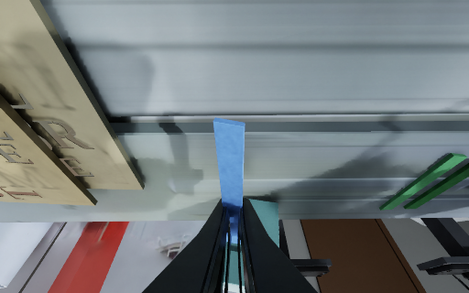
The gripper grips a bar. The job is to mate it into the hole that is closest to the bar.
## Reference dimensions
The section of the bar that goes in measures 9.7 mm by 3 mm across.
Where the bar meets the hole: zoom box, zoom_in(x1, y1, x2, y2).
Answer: zoom_in(180, 190, 280, 290)
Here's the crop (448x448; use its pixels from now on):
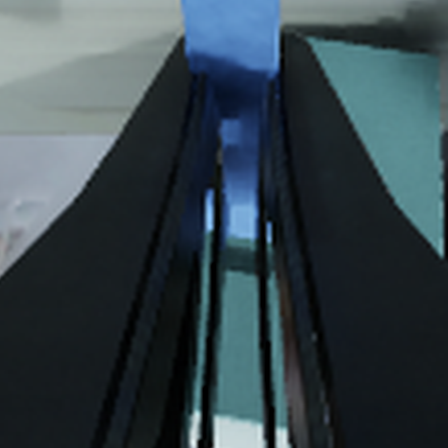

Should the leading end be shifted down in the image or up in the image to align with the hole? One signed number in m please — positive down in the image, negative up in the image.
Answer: -0.003

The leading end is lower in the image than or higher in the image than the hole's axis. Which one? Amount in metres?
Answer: lower, 0.003 m

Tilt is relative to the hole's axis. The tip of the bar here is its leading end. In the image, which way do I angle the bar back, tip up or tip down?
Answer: Tip up

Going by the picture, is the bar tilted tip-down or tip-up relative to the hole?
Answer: tip-down

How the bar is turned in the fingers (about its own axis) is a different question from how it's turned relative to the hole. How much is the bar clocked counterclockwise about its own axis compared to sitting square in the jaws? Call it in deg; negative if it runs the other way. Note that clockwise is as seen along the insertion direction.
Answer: -9

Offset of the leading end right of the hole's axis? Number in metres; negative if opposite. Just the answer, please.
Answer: 0.000

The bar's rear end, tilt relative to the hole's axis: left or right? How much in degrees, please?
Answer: left, 1°

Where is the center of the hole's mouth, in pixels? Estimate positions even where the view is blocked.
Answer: (243, 260)

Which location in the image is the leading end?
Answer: (240, 226)

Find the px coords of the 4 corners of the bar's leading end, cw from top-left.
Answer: (210, 210), (274, 220), (271, 243), (206, 231)

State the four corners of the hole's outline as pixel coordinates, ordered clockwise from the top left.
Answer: (215, 242), (275, 253), (272, 278), (211, 267)

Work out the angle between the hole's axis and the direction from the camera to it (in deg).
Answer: 14°

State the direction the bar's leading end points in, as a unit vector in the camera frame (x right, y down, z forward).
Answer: [0.01, 0.79, 0.61]

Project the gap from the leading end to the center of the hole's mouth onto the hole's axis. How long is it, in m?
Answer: Unclear when looking along the axis: roughly 0.019 to 0.035 m. A side view would help.

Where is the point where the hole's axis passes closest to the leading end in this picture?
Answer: (243, 205)

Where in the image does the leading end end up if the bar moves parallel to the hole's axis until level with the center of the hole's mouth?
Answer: (240, 278)

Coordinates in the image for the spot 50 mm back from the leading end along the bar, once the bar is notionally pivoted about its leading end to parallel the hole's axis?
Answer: (239, 60)
